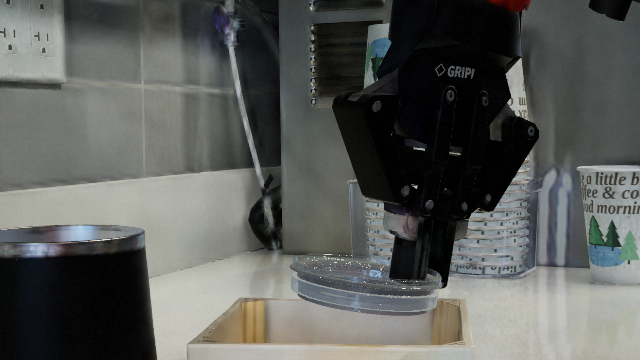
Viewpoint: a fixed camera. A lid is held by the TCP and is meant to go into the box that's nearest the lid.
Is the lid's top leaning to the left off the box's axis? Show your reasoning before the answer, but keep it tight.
Leading end at (362, 301)
10 mm back along its center line: (365, 282)
If it were straight, that would be at (362, 282)
The difference has a component of 2.5 px to the right
At about 1.94 px/mm, that's 2.5 / 1.94 = 1.3 mm
Its top leans asin(1.3 / 10) = 7° that way, so its leading end points to the left
Answer: no

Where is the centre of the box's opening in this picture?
(341, 320)

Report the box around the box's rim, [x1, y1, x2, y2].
[196, 299, 464, 347]

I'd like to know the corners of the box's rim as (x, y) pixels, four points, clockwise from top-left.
(196, 343), (245, 299), (460, 301), (464, 347)

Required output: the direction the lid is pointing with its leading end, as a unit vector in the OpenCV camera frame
[-0.12, 0.99, 0.06]

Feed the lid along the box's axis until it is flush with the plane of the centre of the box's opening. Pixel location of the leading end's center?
(362, 321)
